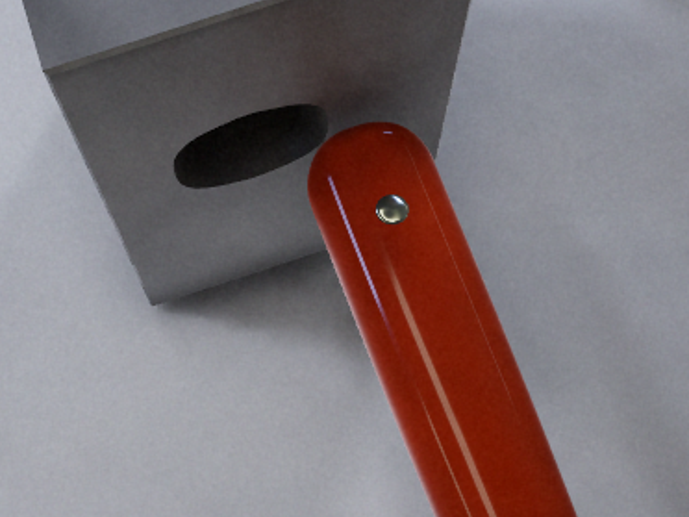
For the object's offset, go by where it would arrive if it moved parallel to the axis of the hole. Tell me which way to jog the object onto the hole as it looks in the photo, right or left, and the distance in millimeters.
Left, 14.8 millimeters
